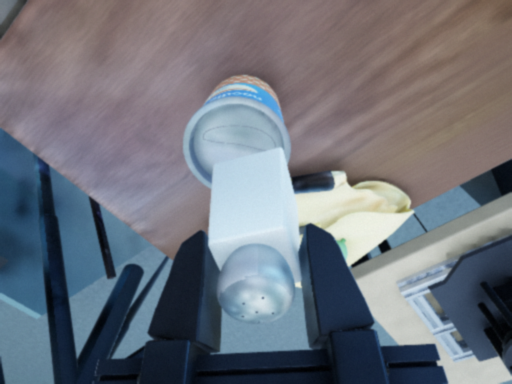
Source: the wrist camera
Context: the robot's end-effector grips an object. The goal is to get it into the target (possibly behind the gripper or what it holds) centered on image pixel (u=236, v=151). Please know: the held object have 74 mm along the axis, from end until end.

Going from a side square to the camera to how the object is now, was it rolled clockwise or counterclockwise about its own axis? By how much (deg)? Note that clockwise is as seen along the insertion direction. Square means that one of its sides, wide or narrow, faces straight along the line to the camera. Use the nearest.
counterclockwise, 16°
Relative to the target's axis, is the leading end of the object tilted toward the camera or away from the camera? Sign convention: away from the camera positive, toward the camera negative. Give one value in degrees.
0
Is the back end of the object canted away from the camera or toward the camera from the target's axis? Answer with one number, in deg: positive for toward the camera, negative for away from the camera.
0
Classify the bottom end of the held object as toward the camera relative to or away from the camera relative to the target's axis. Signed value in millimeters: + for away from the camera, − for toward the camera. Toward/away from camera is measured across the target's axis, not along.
0
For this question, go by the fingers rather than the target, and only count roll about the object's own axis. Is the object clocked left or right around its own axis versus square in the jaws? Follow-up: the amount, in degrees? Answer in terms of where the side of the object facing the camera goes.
left, 10°
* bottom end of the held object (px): (257, 186)
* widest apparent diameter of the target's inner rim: 95 px
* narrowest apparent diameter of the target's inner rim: 86 px
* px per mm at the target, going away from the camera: 1.5
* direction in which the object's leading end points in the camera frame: [0.01, -0.53, 0.85]
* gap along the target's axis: 39 mm
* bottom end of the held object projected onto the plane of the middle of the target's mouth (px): (257, 153)
